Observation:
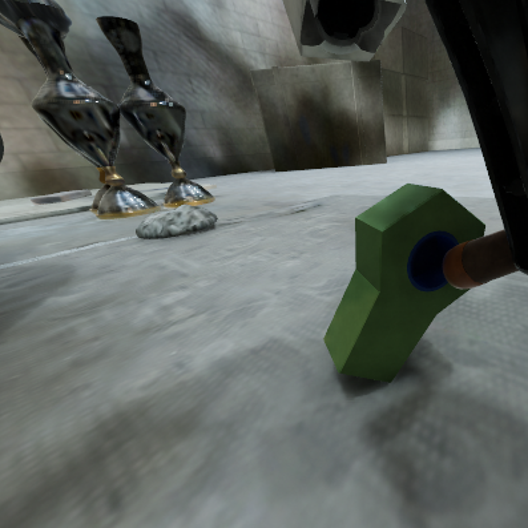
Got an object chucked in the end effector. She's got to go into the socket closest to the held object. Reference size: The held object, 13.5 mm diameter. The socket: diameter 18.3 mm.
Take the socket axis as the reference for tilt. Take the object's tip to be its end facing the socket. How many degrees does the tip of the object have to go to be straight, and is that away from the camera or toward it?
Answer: 15°, toward the camera
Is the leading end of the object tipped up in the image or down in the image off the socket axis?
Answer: Down
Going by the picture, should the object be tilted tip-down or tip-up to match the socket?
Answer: tip-up
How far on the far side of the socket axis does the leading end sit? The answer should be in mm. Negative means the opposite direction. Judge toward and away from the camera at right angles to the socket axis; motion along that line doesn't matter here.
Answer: 2.3
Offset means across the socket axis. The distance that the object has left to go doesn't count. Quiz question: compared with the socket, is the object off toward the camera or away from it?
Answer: Away from it
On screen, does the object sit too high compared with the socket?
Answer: Yes
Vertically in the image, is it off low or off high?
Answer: High
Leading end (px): [455, 269]
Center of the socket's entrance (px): [434, 262]
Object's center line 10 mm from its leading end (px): [478, 261]
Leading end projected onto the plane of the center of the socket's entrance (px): [441, 262]
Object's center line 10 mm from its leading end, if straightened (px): [478, 281]
